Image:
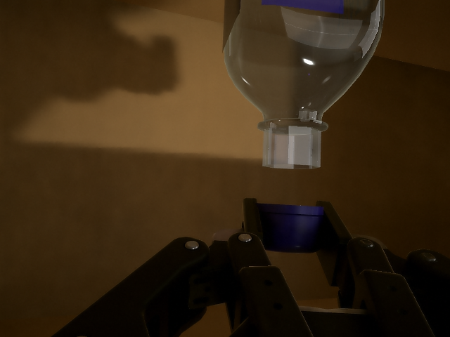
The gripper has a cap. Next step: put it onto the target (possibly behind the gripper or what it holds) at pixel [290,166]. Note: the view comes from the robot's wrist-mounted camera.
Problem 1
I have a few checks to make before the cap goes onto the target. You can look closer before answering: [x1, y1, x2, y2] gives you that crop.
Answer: [230, 140, 360, 270]
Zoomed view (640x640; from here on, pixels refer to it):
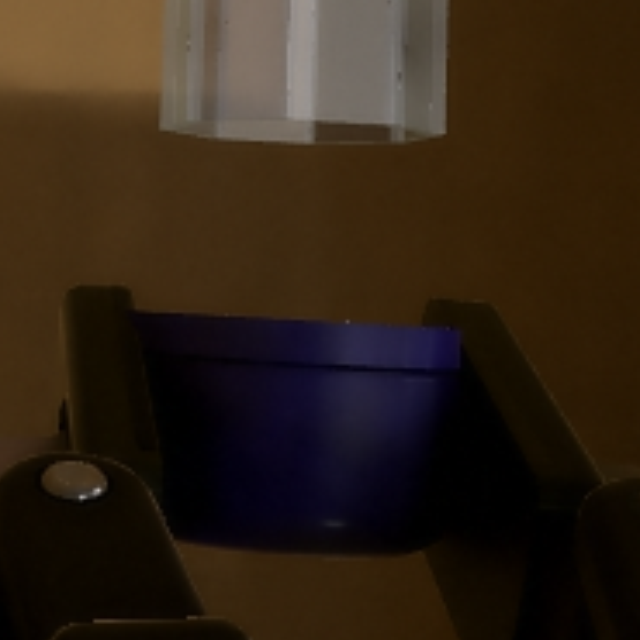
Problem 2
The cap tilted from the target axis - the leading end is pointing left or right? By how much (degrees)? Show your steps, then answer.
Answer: Leading end at (288, 319)
20 mm back along its center line: (279, 538)
If it were straight, that would be at (282, 537)
The difference has a component of 2.4 px left
At about 11.13 px/mm, that's 2.4 / 11.13 = 0.2 mm
Its tail end leans asin(0.2 / 20) = 1° that way, so its leading end points right
=> right, 1°
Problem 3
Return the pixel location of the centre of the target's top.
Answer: (299, 132)
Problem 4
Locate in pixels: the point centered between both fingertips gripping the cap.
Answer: (265, 379)
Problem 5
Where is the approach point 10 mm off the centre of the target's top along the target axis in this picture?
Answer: (295, 240)
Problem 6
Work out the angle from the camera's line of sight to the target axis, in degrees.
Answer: 85°
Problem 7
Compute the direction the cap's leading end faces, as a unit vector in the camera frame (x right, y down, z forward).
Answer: [0.06, -0.99, 0.09]
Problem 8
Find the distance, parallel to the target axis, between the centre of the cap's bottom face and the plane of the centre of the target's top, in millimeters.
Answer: 17.3 mm
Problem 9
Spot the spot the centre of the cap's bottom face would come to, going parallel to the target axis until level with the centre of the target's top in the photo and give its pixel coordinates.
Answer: (294, 134)
